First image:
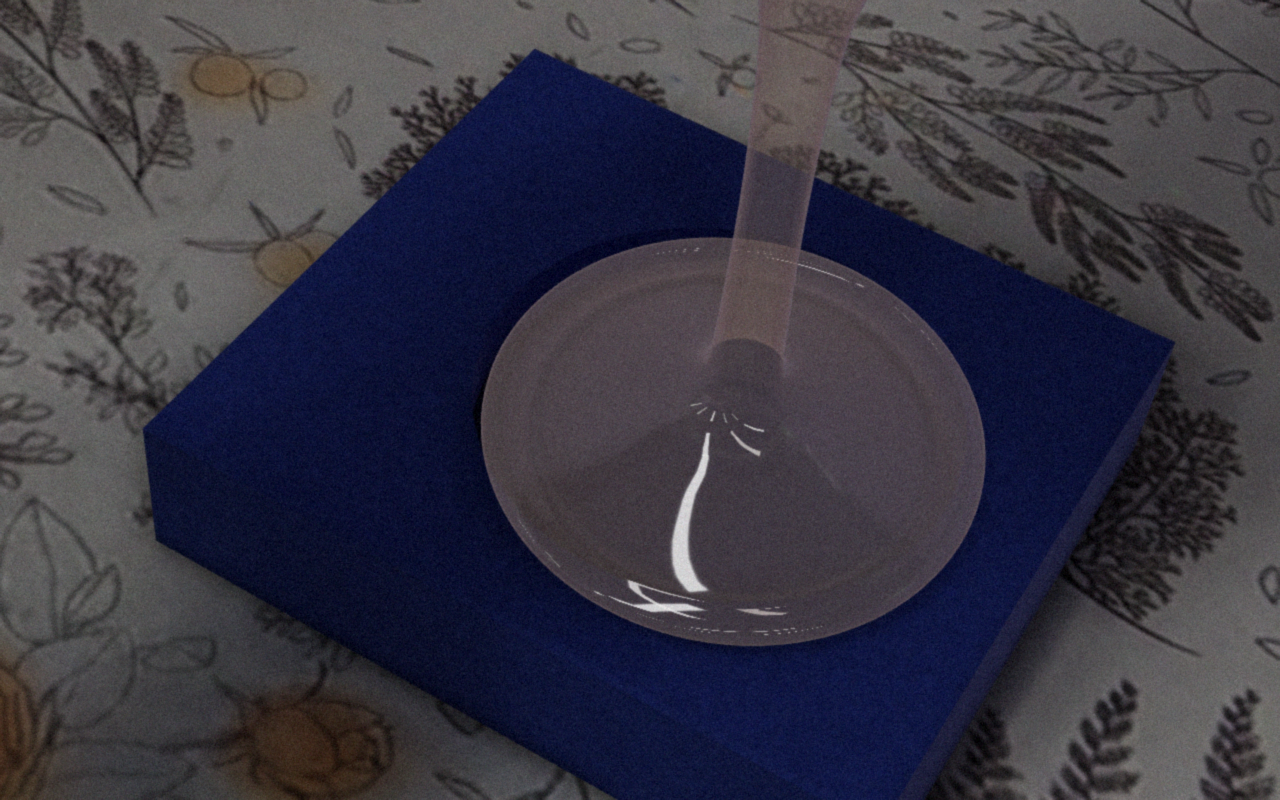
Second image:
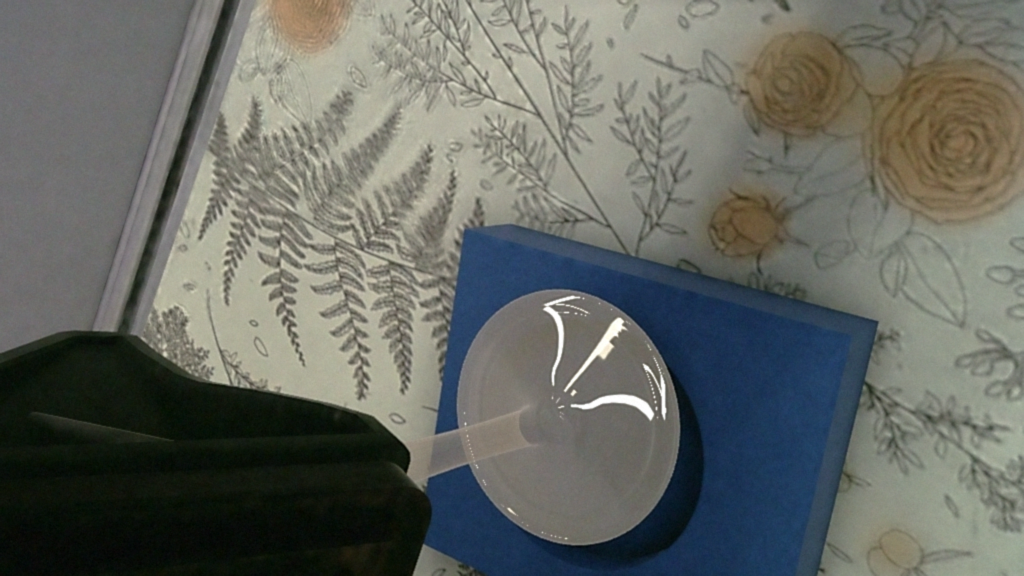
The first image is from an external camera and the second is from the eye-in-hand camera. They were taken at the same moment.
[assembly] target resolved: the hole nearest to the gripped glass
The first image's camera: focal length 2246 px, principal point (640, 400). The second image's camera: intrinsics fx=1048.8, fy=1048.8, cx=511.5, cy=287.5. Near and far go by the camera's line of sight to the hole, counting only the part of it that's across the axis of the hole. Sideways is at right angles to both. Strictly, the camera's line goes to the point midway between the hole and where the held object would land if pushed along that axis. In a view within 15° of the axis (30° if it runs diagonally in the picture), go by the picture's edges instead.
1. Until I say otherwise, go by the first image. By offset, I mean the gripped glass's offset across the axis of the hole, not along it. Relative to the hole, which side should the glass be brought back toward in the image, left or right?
Left

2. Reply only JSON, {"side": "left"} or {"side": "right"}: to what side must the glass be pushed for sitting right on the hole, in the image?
{"side": "left"}

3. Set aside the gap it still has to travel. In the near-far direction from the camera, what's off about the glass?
It's too near the camera.

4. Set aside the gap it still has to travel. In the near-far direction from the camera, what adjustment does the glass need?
Move it farther from the camera.

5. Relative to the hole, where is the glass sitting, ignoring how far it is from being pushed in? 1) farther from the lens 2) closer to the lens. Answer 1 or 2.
2

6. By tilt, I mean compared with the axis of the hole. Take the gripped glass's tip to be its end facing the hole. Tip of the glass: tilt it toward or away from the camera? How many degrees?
Toward, 3.5°

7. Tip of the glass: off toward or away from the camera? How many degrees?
Away, 3.5°
